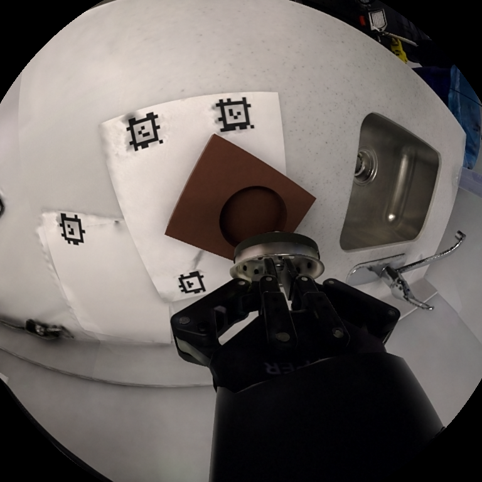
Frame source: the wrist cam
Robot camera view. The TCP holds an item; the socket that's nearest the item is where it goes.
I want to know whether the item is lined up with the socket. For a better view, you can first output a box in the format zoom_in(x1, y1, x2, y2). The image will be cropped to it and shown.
zoom_in(190, 140, 340, 290)
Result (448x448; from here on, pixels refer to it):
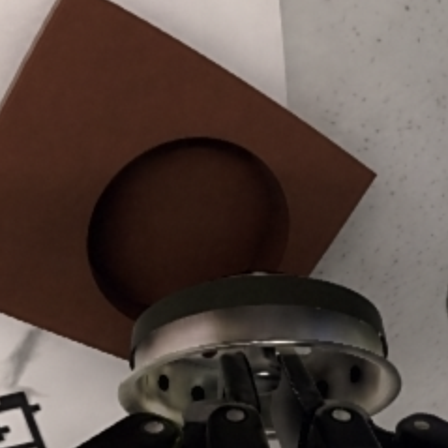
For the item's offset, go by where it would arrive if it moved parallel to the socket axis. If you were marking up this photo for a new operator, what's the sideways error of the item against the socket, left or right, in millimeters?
Right, 8.6 mm
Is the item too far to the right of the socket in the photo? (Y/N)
Y
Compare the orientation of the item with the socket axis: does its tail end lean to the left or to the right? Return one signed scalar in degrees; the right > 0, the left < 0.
-13
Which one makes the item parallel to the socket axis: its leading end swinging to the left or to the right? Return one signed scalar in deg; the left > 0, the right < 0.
13
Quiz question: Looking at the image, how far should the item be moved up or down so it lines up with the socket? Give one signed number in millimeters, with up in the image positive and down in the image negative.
+4.2 mm
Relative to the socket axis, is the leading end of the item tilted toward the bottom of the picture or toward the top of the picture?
up
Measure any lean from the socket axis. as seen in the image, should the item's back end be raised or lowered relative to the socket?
it should be raised.
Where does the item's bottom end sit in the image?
(256, 306)
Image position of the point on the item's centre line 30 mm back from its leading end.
(260, 398)
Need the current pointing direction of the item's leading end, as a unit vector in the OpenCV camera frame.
[0.04, -0.87, 0.49]
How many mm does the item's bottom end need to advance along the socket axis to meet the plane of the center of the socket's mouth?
43.8 mm
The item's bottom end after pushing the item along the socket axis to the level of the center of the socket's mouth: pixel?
(214, 249)
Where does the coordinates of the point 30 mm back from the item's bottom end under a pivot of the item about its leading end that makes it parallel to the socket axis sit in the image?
(295, 362)
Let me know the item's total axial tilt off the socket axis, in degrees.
34°
